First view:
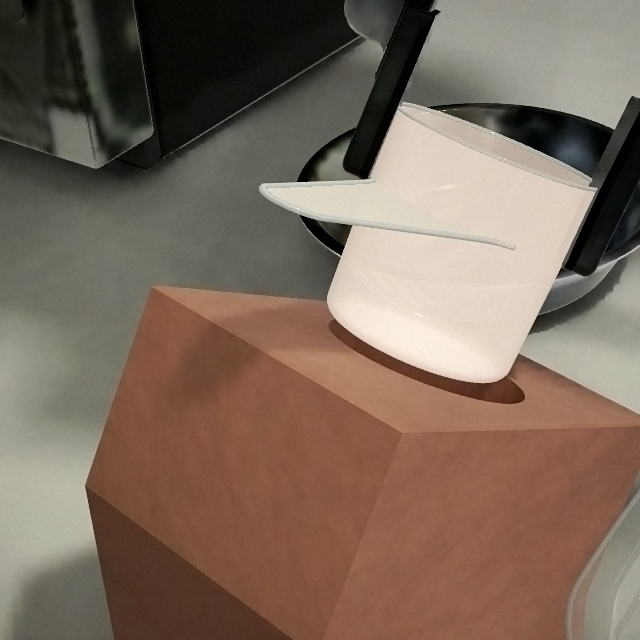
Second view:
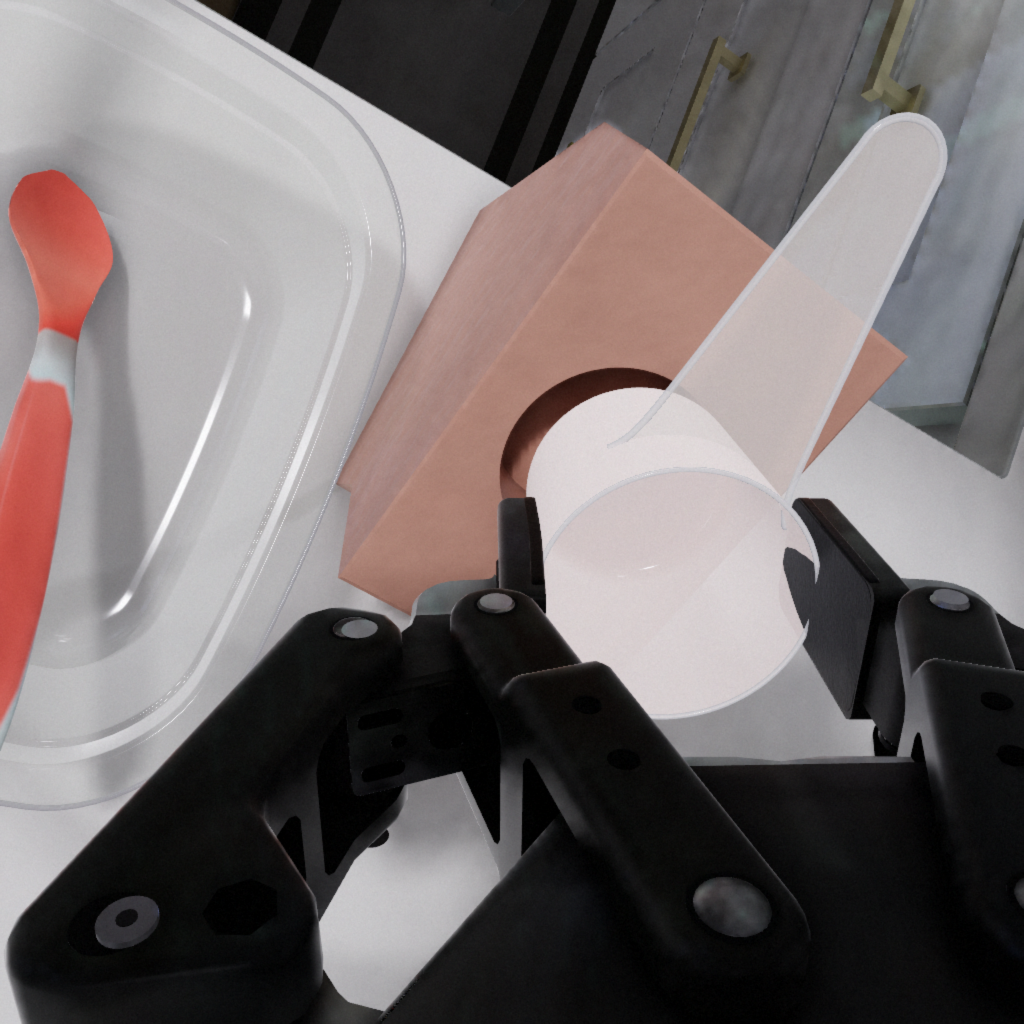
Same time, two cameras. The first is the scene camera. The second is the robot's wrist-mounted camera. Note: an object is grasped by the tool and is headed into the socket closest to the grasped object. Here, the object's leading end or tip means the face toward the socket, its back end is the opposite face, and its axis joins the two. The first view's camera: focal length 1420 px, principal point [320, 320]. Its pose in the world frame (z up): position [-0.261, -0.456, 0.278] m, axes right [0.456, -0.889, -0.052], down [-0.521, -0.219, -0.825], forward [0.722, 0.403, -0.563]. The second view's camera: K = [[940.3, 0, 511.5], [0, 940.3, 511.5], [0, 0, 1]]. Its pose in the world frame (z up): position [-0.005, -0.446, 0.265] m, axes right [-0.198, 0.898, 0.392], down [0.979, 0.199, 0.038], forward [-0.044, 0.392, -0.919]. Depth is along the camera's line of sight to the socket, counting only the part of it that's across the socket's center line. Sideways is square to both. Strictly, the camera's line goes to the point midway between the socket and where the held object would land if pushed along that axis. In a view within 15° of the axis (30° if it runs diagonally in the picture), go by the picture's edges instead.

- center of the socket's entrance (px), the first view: [426, 359]
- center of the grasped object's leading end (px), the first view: [413, 342]
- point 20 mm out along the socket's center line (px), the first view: [458, 276]
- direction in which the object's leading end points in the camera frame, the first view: [-0.37, 0.90, 0.25]
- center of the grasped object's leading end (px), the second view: [630, 484]
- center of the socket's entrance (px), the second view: [610, 473]
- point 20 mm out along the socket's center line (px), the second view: [628, 518]
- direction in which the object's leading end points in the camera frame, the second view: [-0.04, -0.43, 0.90]
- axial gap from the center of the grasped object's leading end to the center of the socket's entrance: 2.3 mm
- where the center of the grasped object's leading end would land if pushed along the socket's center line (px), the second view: [628, 479]
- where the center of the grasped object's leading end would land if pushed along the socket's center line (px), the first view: [410, 351]

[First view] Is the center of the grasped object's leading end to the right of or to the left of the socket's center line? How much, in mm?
left, 4.0 mm

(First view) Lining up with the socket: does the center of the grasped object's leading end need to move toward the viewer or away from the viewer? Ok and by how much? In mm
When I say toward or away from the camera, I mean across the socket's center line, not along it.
toward, 1.3 mm

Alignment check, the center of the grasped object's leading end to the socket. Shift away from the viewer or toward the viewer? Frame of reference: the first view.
toward

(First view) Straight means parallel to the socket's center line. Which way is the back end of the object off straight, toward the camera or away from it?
Toward the camera, by 2°.

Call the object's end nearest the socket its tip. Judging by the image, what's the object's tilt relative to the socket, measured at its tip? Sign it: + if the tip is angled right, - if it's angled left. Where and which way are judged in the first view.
-2°

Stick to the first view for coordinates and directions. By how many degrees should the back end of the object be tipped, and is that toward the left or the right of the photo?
2°, toward the left.

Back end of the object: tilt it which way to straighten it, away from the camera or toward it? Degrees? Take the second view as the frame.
Away from the camera, 3°

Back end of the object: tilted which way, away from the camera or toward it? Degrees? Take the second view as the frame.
Toward the camera, 3°
